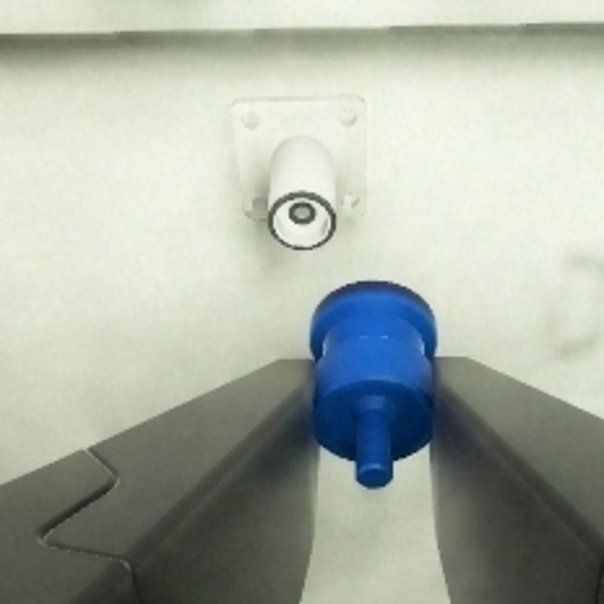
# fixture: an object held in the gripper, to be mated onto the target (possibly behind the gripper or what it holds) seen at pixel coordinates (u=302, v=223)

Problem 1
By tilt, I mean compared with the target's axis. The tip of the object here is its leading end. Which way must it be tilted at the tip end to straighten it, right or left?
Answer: left
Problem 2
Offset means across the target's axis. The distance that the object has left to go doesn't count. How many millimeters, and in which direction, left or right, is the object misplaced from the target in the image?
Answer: 8 mm, right
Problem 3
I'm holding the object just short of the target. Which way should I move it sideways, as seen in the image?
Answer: Left.
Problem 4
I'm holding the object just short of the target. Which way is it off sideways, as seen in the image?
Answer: Right.
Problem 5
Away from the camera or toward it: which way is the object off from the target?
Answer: away
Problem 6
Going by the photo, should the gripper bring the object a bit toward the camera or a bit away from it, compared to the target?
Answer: A bit toward the camera, 5 mm.
